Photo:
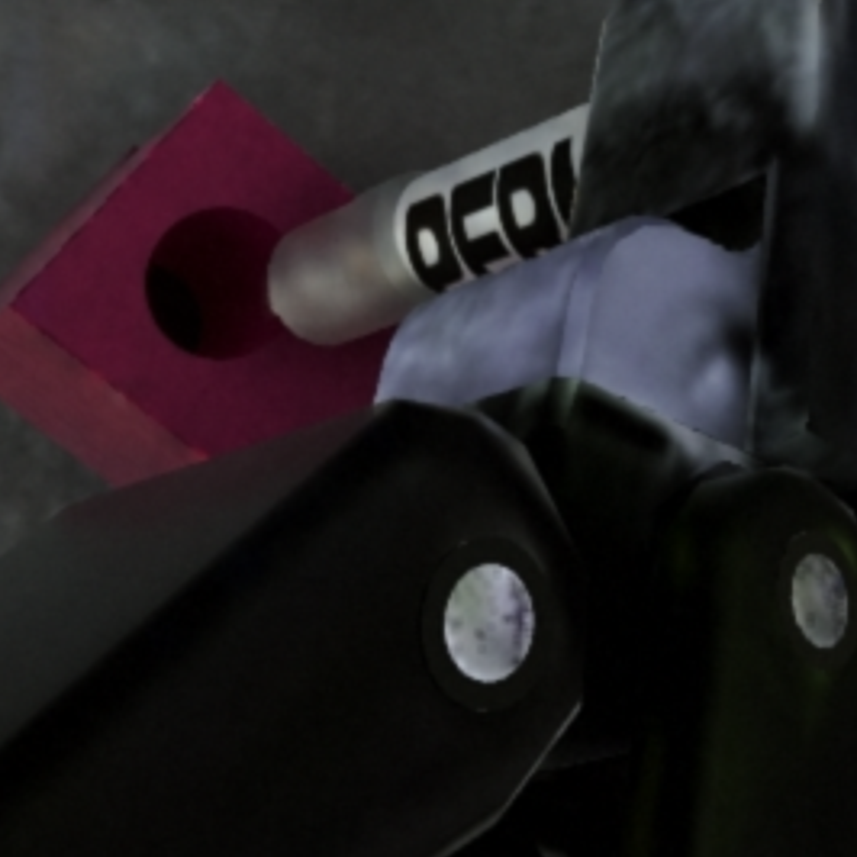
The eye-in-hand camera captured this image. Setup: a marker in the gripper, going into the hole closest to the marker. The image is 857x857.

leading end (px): (276, 302)
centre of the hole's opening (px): (224, 282)
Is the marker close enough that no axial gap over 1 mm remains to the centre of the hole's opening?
yes
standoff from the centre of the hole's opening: 0 mm
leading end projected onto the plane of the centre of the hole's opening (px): (276, 302)
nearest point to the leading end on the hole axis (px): (224, 282)
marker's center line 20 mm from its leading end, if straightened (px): (349, 272)
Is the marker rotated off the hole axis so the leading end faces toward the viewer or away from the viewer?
toward
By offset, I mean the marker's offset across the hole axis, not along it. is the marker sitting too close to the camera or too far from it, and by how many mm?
too far from the camera, 4 mm
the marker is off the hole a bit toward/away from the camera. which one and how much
away, 4 mm
